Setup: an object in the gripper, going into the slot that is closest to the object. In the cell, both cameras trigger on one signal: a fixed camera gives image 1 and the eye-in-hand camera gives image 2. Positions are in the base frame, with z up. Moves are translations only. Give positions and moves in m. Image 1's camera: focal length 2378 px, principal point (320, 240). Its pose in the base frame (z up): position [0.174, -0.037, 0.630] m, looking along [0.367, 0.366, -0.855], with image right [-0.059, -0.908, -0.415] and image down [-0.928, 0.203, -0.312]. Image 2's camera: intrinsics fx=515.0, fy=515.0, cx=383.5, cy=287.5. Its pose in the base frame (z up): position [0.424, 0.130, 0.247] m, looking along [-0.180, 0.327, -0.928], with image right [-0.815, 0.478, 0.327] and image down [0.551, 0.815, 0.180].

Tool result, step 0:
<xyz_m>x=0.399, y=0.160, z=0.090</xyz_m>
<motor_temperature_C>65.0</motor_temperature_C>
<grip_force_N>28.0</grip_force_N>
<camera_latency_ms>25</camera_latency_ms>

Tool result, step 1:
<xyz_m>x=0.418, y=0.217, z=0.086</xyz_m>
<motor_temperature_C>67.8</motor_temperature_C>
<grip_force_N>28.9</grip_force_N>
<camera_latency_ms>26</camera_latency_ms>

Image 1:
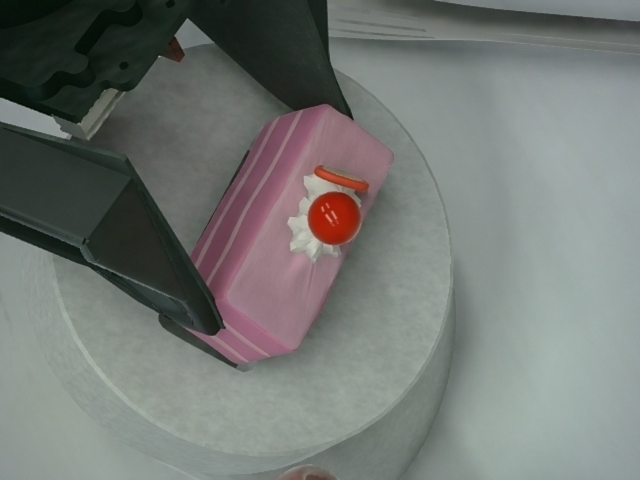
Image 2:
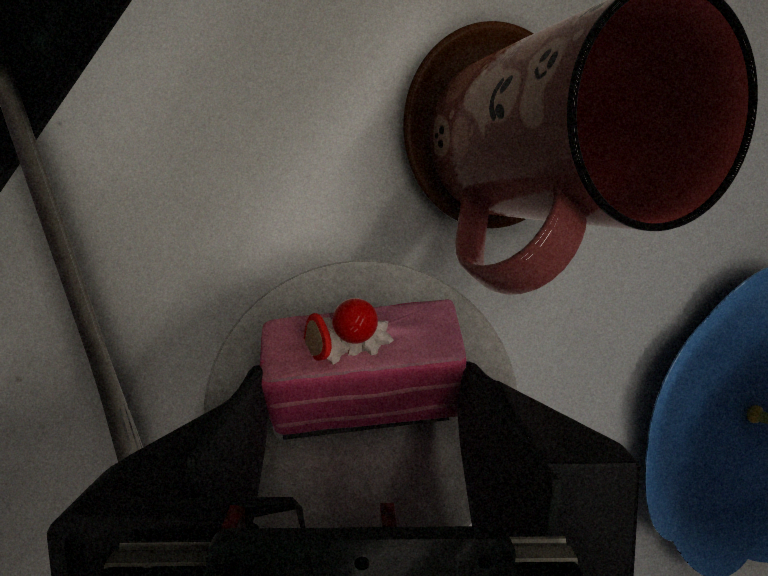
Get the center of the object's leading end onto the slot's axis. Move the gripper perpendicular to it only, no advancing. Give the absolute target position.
x=0.418, y=0.215, z=0.084
